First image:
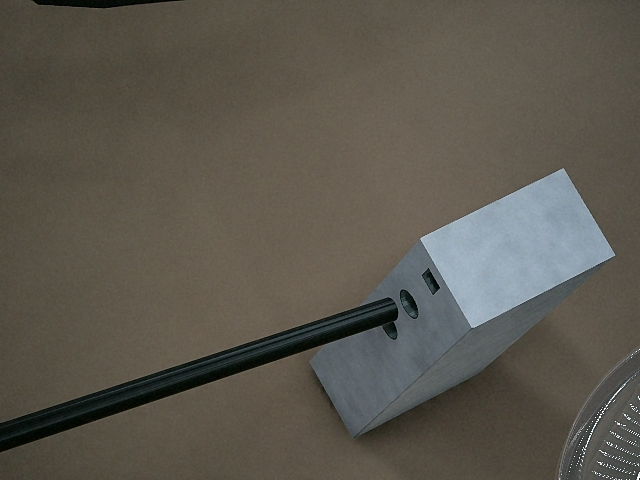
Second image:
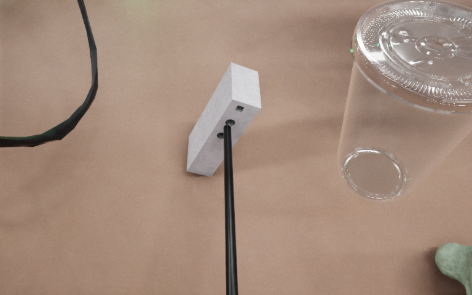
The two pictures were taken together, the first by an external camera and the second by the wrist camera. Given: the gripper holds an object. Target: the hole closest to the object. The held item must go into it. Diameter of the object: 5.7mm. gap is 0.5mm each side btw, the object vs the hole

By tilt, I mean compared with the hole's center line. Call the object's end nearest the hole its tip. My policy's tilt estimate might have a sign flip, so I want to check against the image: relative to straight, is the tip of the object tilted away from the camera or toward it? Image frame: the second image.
The tip is tilted away from the camera.

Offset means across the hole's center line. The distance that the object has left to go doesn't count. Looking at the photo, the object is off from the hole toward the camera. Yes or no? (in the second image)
No

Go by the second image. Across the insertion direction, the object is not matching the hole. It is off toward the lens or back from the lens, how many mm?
Back from the lens, 2 mm.

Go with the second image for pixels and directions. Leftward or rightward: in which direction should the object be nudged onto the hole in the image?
Rightward

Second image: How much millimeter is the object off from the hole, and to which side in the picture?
2 mm to the left

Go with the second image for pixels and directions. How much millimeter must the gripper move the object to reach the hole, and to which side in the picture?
2 mm to the right
